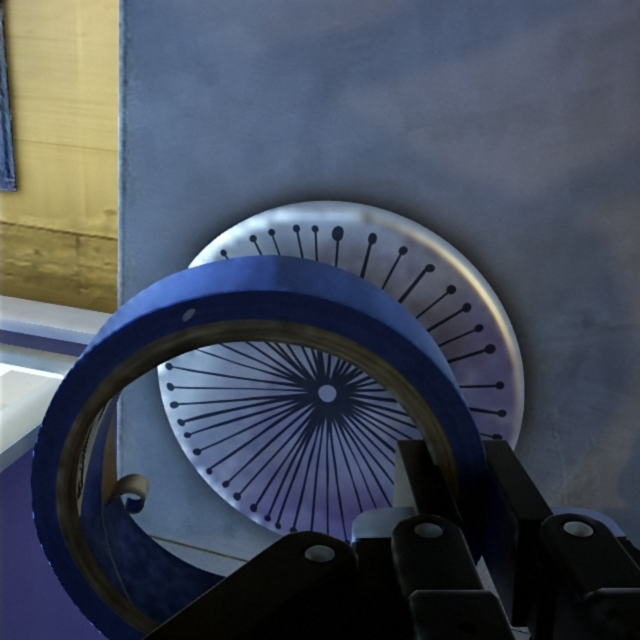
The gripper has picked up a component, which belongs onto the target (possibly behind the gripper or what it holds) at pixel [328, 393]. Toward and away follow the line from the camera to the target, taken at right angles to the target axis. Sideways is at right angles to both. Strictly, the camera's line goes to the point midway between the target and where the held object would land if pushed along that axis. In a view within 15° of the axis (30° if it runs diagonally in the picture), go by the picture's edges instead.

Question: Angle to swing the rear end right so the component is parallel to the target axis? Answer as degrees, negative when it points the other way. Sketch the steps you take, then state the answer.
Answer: Leading end at (267, 450)
20 mm back along its center line: (262, 499)
If it were straight, that would be at (237, 496)
The difference has a component of 22.7 px right
At about 4.75 px/mm, that's 22.7 / 4.75 = 4.8 mm
Its rear end leans asin(4.8 / 20) = 14° that way, so its leading end points left
So: -14

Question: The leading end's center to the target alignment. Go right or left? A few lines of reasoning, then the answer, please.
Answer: Leading end at (267, 450), target at (328, 393)
Gap along the axis ≈ 34.9 mm
Pushed straight on, it lands at (306, 390)
Its miss has a component of 20.4 px left
Scale that way ≈ 3.6 px/mm
Offset = 20.4 / 3.6 = 5.7 mm
So: Right

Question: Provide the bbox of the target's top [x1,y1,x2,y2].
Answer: [157, 209, 521, 552]

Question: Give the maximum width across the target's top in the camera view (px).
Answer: 377

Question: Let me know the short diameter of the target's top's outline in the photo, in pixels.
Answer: 333

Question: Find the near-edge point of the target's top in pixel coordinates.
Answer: (425, 236)

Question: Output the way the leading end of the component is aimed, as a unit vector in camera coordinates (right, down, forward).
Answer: [-0.02, -0.34, 0.94]

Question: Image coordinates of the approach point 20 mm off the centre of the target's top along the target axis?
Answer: (309, 426)
